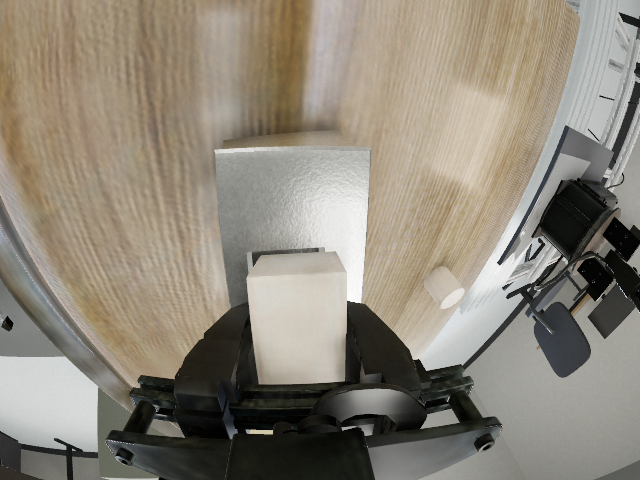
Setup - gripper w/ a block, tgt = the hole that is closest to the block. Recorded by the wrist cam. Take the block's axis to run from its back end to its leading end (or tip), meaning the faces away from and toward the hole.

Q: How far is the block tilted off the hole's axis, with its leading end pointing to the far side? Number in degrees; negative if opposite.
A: 12

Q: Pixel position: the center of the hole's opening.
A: (288, 315)

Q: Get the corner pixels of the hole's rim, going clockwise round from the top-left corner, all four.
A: (246, 250), (324, 247), (322, 364), (261, 368)

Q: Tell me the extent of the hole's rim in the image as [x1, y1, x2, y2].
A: [246, 247, 324, 368]

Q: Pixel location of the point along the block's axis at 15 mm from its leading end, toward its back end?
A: (300, 342)

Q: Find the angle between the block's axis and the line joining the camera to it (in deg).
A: 25

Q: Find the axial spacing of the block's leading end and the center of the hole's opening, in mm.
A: 7.2

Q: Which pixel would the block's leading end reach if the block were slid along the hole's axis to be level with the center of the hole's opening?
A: (299, 315)

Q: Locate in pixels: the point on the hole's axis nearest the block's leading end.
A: (289, 325)

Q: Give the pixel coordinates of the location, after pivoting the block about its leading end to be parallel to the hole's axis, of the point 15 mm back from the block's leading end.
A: (304, 348)
